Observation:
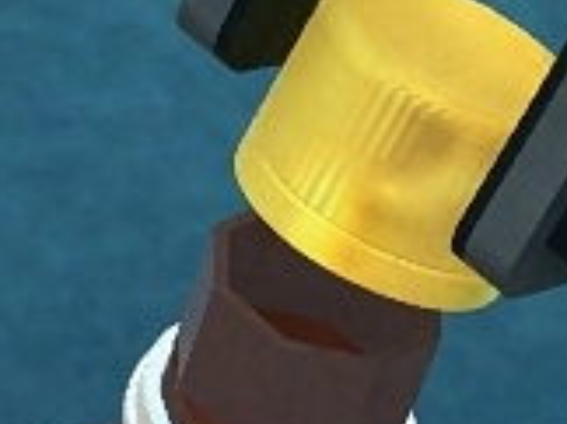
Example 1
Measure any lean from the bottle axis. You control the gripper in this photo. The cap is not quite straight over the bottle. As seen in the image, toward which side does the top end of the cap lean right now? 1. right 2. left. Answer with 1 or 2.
1

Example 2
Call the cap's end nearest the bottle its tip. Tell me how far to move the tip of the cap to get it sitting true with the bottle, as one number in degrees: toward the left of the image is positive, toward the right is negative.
-7°

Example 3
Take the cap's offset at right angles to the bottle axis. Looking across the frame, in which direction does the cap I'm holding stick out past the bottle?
To the right.

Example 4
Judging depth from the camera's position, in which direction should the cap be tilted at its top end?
Toward the camera's position

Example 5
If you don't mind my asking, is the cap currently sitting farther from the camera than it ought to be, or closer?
farther

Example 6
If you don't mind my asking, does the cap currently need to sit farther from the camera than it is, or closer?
closer

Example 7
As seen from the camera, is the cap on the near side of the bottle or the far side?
far
